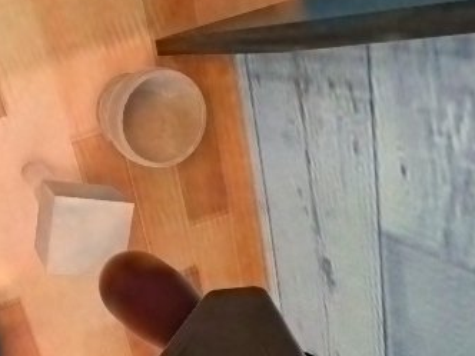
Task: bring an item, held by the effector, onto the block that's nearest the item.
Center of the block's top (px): (90, 238)
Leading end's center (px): (125, 278)
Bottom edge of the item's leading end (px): (125, 306)
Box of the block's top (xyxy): [45, 195, 135, 277]
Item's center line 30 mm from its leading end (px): (173, 317)
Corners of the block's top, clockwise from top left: (54, 195), (135, 202), (123, 277), (45, 273)
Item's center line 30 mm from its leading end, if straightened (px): (164, 325)
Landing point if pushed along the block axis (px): (85, 229)
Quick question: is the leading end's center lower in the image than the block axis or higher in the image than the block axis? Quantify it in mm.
Higher, 3.2 mm
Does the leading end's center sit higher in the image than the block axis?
Yes
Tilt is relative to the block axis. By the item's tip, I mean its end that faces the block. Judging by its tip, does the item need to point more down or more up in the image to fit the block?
up
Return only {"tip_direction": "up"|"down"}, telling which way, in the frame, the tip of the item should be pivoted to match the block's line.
{"tip_direction": "up"}
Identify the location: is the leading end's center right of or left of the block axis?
Left
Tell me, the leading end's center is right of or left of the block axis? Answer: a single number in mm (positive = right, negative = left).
-1.6
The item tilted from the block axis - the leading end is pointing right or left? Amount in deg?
Left, 3.8°
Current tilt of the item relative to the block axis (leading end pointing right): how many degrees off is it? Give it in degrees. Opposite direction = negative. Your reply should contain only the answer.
-3.8
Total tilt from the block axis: 5.1°
